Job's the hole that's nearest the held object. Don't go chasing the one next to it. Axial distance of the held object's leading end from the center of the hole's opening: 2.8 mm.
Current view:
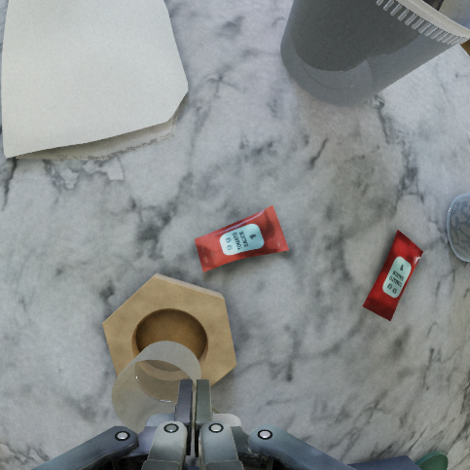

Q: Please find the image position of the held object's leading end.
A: (167, 371)
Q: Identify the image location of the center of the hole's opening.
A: (169, 346)
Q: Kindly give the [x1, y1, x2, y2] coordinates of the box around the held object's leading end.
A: [135, 340, 200, 401]
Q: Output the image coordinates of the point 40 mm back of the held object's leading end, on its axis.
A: (157, 395)
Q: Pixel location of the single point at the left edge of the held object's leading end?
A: (135, 364)
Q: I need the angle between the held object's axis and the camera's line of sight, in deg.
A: 21°
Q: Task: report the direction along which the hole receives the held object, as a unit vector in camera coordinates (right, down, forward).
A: [0.05, -0.07, 1.00]
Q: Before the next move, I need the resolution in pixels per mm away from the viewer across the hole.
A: 1.4
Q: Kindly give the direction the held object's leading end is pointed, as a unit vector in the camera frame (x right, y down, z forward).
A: [0.13, 0.00, 0.99]
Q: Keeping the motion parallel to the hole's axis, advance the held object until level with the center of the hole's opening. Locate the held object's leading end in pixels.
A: (167, 370)
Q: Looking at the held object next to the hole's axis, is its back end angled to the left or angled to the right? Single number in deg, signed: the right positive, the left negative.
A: -5
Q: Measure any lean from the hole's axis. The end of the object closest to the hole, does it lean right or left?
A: It leans right.
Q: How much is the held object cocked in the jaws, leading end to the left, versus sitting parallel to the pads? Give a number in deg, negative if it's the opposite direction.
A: -3
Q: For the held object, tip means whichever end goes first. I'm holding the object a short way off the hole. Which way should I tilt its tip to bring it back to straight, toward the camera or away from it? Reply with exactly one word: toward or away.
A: toward
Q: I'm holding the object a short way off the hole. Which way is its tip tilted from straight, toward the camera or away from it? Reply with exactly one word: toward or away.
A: away
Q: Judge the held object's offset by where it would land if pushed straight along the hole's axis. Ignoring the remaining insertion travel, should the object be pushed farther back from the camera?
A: No.
